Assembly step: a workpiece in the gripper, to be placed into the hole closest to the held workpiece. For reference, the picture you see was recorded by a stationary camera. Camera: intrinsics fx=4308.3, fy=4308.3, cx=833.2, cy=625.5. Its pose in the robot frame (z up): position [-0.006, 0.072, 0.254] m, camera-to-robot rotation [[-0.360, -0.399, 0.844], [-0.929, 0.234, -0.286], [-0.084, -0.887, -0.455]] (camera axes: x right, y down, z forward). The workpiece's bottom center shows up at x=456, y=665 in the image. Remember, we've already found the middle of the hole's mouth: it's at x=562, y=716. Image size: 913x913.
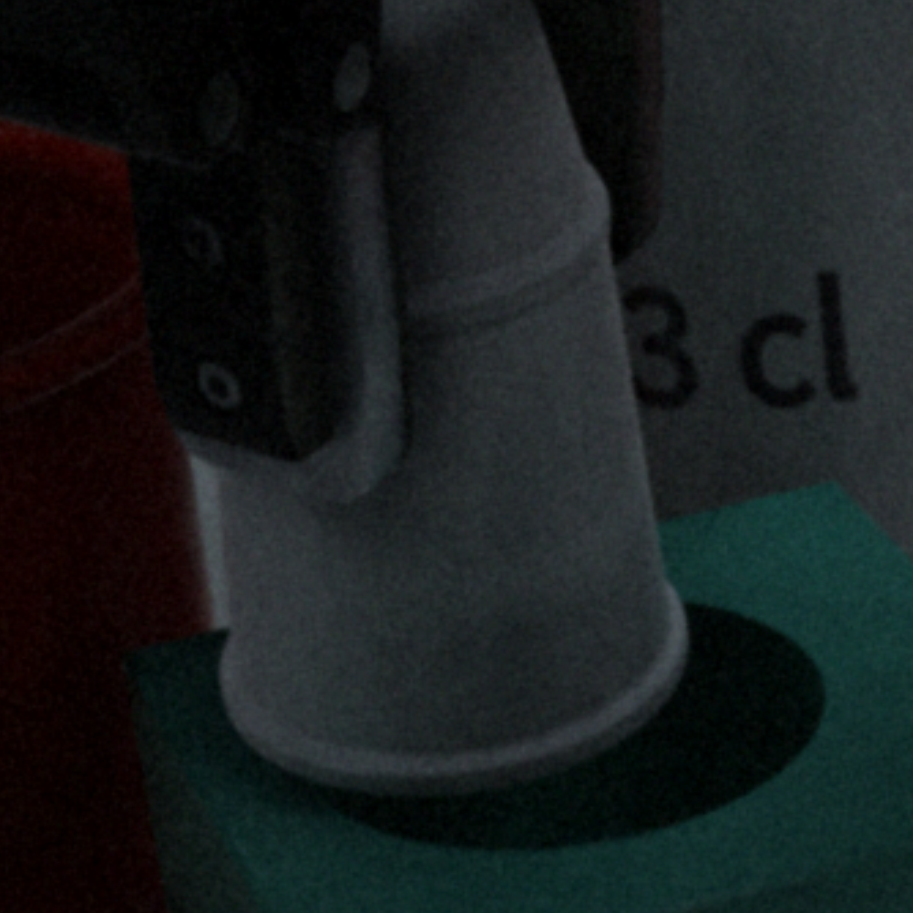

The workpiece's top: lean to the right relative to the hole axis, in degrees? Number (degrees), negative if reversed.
+1
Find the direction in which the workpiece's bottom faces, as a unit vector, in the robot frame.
[0.10, -0.01, -0.99]
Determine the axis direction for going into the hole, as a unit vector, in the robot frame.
[0.00, 0.00, -1.00]
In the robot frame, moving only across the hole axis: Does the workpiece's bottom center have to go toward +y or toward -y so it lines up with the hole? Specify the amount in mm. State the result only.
8 mm -y
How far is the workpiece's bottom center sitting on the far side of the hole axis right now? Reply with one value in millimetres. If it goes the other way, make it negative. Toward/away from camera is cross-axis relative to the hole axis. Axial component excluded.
+6
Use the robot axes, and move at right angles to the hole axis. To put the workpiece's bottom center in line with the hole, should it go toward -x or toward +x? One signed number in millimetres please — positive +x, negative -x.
-8
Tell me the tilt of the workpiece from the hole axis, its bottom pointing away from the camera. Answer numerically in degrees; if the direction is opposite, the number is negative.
+6
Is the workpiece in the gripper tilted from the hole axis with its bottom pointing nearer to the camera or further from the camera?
Further
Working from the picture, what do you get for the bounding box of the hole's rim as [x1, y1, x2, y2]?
[300, 596, 823, 850]
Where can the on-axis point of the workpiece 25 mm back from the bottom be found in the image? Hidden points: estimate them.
x=427, y=444
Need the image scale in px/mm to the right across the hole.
10.3
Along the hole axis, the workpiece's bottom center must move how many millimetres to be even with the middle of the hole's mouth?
4 mm
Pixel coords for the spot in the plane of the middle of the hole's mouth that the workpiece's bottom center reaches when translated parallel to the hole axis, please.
x=461, y=703
